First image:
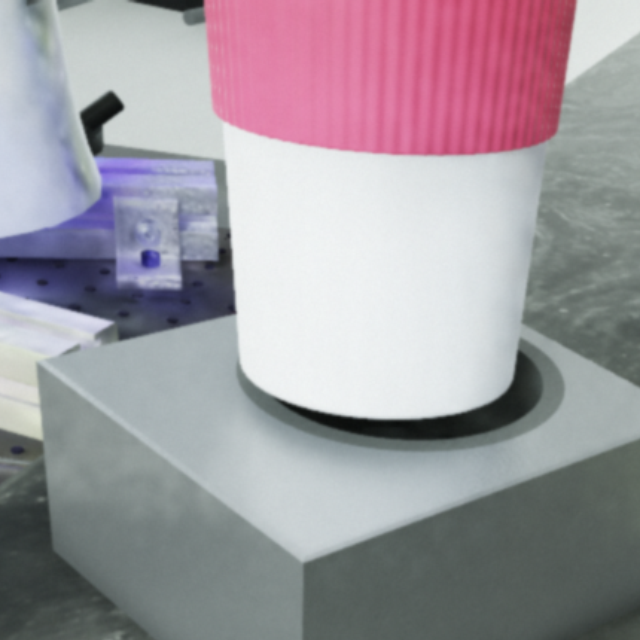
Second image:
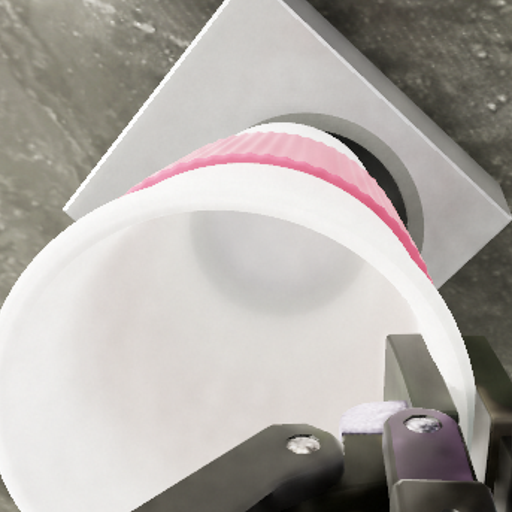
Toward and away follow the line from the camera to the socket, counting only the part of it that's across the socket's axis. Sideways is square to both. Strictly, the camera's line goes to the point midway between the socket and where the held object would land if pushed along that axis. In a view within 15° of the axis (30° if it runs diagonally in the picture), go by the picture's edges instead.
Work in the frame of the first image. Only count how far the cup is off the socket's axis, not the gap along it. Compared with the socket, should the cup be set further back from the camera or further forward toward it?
Further back
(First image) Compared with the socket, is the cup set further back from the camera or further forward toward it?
Further forward
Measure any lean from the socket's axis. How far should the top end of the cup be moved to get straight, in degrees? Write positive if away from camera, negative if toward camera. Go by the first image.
-5°
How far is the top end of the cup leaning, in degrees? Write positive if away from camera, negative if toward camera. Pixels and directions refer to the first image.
+5°
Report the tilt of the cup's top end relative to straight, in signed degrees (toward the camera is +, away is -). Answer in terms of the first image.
-5°
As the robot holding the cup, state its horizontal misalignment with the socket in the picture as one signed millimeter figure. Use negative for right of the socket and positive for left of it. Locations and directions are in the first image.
+6 mm
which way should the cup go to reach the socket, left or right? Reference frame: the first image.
right
